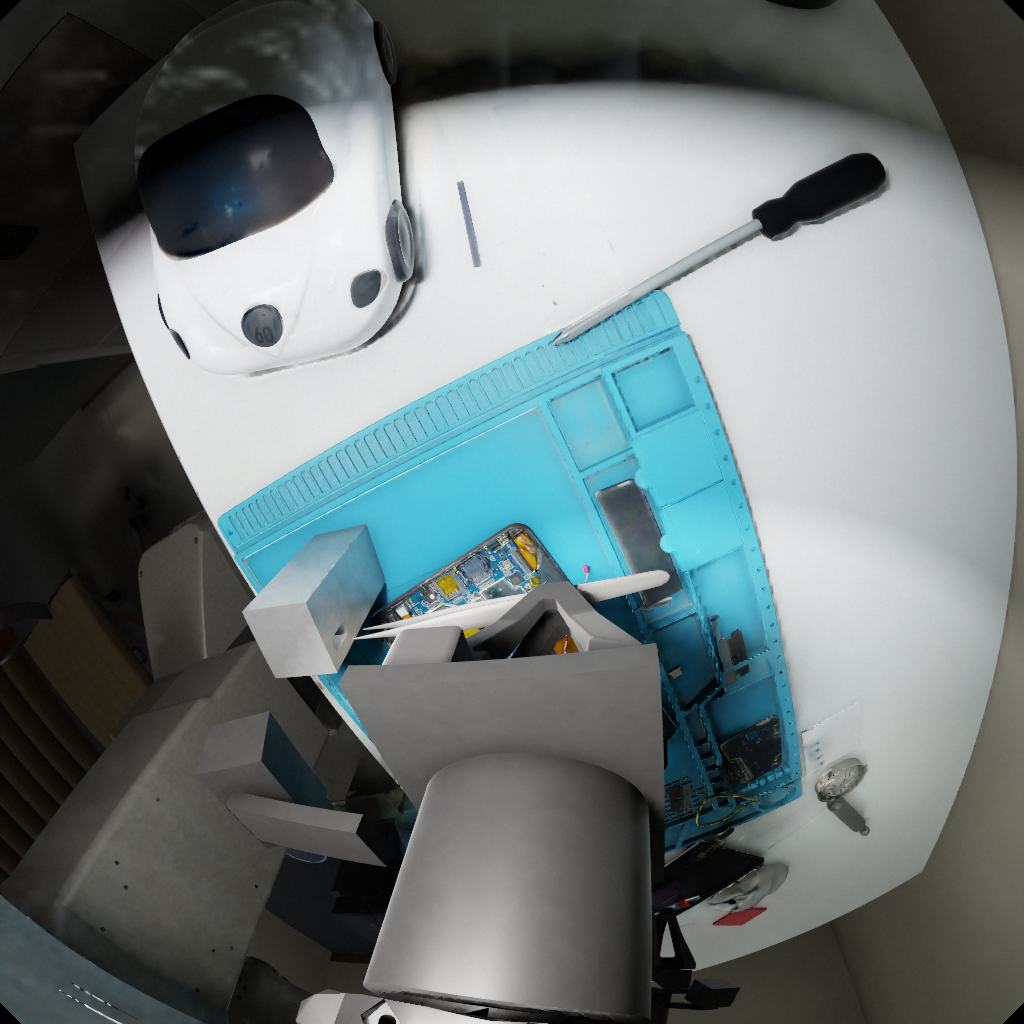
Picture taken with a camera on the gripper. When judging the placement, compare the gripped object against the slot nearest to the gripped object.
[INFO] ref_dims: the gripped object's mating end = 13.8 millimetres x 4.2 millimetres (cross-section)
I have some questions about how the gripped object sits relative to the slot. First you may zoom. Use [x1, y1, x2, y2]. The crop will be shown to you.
[290, 530, 480, 720]
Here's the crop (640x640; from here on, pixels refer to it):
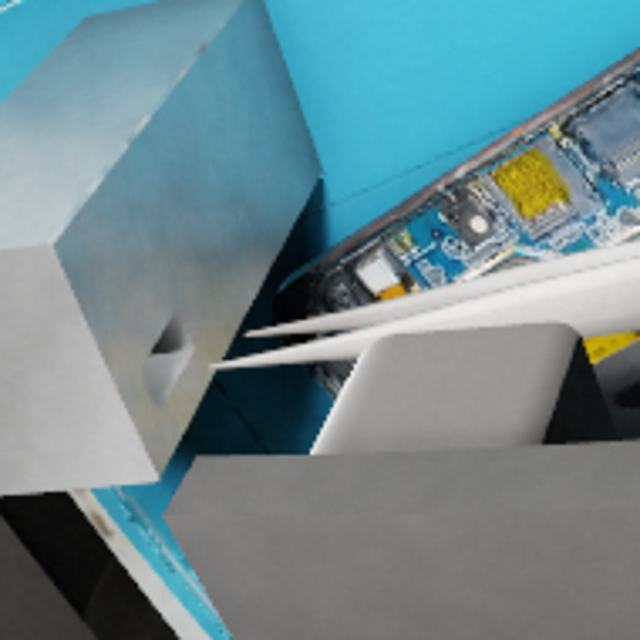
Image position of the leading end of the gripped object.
(228, 350)
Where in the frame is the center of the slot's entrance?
(168, 358)
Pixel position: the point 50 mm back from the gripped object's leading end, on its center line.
(595, 290)
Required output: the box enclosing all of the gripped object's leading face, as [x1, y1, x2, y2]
[208, 331, 246, 370]
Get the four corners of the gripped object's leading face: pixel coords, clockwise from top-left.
(208, 365), (245, 331), (246, 337), (209, 370)
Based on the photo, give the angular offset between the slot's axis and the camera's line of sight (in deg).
62°
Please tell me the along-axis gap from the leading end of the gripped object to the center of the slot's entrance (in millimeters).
11 mm
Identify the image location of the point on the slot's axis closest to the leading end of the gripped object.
(242, 348)
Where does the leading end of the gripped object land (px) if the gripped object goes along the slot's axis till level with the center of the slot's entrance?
(152, 360)
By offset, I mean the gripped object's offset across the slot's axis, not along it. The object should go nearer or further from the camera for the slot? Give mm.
Further, 5 mm.
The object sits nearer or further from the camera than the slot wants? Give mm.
Nearer, 5 mm.
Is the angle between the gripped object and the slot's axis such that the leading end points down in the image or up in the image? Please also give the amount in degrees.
down, 1°
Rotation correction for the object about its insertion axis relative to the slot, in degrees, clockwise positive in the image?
-15
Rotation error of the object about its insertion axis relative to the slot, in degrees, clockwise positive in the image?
+15
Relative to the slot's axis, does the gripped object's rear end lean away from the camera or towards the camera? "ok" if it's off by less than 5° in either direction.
ok
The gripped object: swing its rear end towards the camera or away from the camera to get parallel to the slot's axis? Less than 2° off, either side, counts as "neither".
neither
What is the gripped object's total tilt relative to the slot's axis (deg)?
1°
